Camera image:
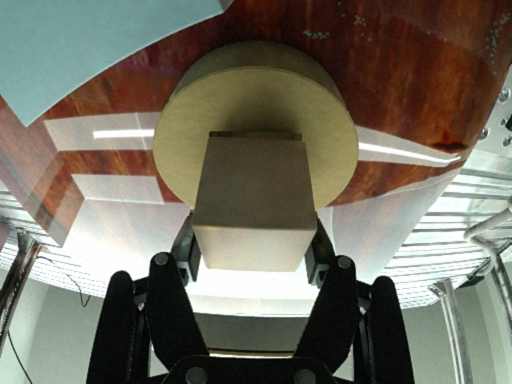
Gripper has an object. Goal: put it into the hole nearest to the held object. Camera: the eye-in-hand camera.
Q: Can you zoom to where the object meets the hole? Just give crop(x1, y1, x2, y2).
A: crop(140, 70, 330, 260)
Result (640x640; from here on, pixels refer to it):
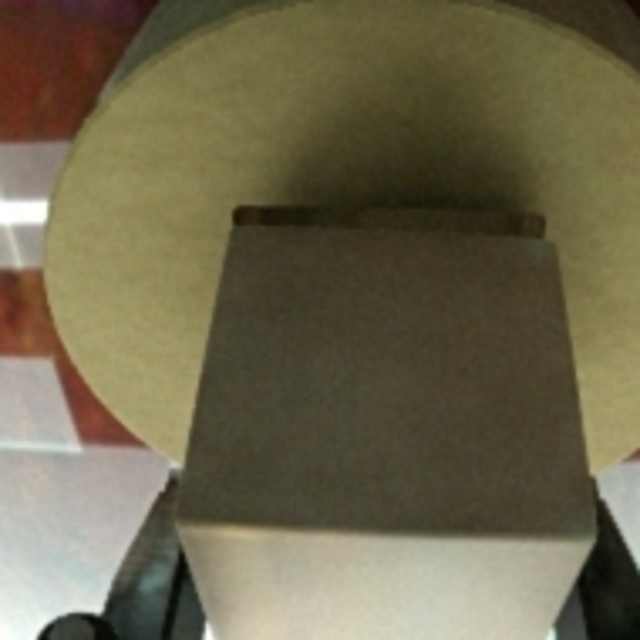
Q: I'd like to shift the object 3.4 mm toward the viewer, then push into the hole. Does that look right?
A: Not yet. That move goes the wrong way. Tilt the object's back end 4 deg toward the viewer, pivoting on its leading end. Move the object 3.4 mm away from the viewer. Then slide it straight in.
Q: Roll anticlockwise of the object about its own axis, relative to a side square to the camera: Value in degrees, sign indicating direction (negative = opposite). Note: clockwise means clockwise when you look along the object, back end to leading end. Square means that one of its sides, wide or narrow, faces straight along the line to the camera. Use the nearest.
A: -1
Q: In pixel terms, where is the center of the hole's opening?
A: [386, 324]
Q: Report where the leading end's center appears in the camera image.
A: [387, 336]
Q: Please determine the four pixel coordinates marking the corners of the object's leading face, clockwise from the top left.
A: [229, 220], [557, 235], [510, 428], [253, 417]
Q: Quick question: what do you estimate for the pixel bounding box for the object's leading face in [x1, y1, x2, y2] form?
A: [229, 220, 557, 428]
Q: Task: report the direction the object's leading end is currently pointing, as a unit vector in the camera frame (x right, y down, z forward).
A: [0.02, -0.80, 0.60]
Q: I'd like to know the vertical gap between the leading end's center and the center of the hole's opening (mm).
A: 7.0 mm
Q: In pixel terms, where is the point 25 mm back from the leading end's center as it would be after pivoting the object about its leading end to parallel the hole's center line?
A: [383, 436]
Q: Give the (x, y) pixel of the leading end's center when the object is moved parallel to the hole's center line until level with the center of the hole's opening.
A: [388, 312]
